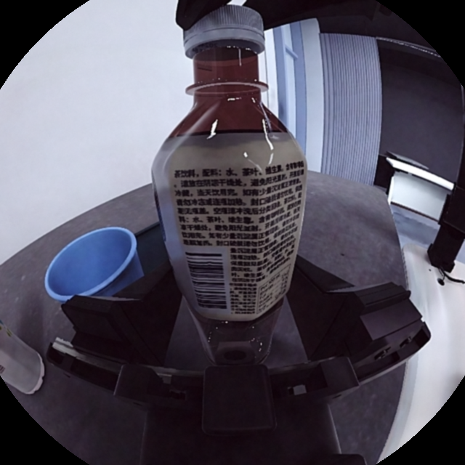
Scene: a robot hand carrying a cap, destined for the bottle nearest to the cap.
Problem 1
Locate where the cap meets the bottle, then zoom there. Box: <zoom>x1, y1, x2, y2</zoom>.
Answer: <zoom>160, 0, 290, 130</zoom>
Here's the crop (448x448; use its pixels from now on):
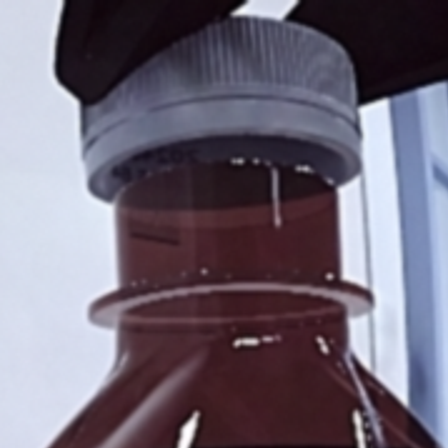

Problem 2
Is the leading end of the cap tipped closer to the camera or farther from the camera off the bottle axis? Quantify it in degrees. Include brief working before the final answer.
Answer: Leading end at [224, 176]
10 mm back along its center line: [218, 105]
If it were straight, that would be at [221, 107]
The difference has a component of 2.0 px closer to the camera
At about 3.62 px/mm, that's 2.0 / 3.62 = 0.6 mm
Its top leans asin(0.6 / 10) = 3° that way, so its leading end points farther from the camera
=> 3 degrees farther

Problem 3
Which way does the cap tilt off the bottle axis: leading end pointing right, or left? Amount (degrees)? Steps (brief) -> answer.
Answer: Leading end at [224, 176]
10 mm back along its center line: [218, 105]
If it were straight, that would be at [221, 107]
The difference has a component of 3.6 px left
At about 9.16 px/mm, that's 3.6 / 9.16 = 0.4 mm
Its top leans asin(0.4 / 10) = 2° that way, so its leading end points right
=> 2 degrees right

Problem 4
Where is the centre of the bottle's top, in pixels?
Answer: [226, 198]

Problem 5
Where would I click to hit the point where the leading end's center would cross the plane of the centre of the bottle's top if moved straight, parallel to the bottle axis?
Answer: [225, 197]
